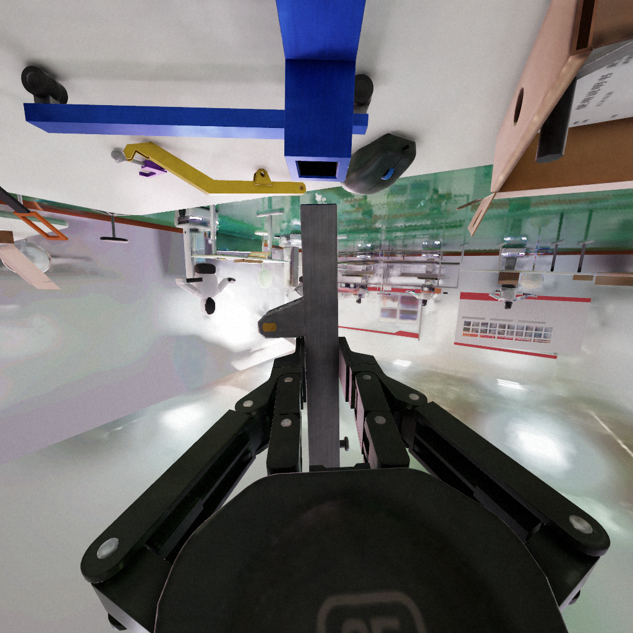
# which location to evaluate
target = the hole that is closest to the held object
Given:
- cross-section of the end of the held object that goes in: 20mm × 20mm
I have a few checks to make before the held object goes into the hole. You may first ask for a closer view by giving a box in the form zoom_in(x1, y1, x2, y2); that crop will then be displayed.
zoom_in(190, 90, 420, 320)
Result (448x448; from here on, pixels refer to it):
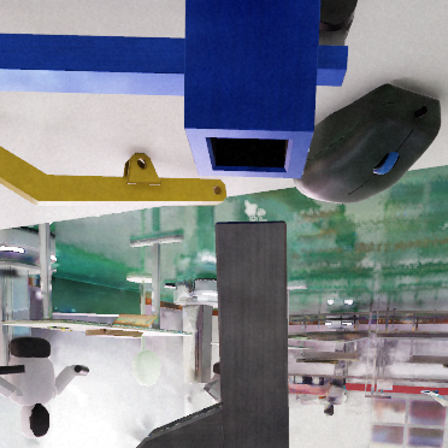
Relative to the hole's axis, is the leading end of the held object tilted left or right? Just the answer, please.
left
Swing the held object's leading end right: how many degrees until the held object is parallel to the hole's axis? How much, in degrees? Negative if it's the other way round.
3
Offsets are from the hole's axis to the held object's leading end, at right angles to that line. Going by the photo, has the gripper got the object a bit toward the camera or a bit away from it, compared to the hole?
A bit away from the camera, 6.9 mm.
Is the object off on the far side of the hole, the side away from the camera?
Yes
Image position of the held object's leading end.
x=249, y=229
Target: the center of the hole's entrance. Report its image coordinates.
x=249, y=156
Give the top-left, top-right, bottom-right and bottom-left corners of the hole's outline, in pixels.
x=207, y=137, x=290, y=140, x=285, y=171, x=214, y=169
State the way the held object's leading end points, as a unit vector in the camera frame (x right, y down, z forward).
[-0.03, -0.98, -0.17]
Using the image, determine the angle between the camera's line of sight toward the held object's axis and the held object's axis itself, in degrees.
77°
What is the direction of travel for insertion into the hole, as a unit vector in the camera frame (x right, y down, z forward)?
[0.03, -0.99, -0.16]
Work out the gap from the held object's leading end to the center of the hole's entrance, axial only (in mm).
17.6 mm
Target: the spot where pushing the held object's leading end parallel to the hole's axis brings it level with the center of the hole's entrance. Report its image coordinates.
x=251, y=165
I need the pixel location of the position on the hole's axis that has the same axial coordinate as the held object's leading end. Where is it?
x=247, y=223
